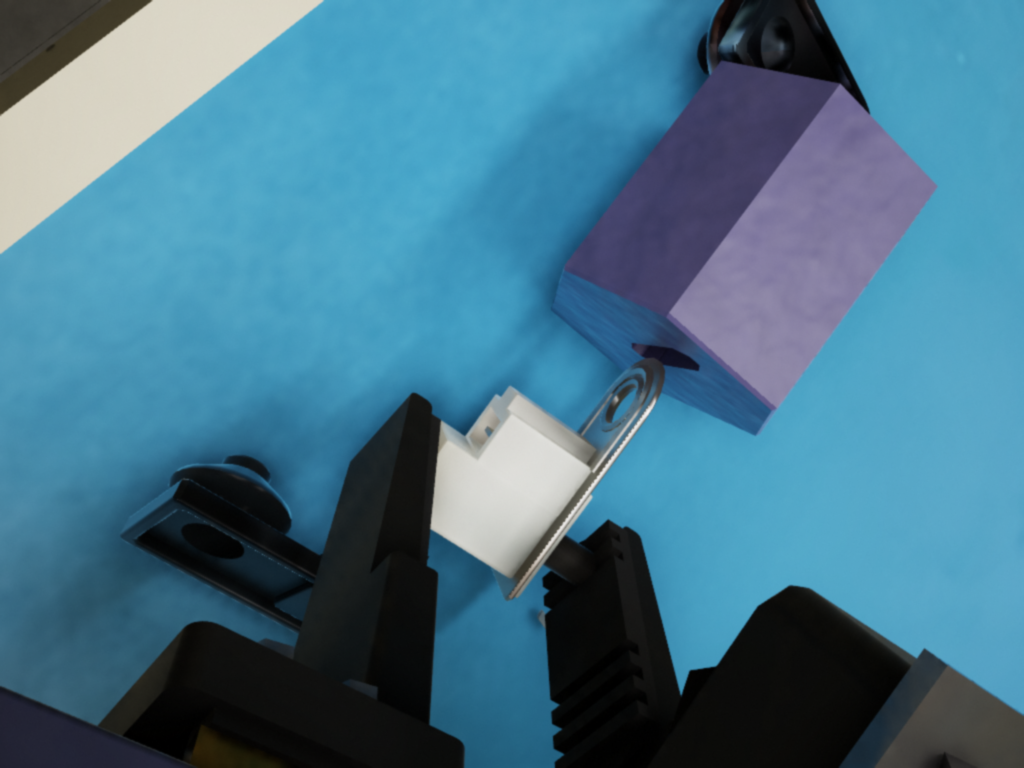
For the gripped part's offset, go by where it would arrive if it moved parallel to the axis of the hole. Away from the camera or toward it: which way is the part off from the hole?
away
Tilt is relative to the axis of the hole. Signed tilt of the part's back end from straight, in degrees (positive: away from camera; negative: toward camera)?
+9°
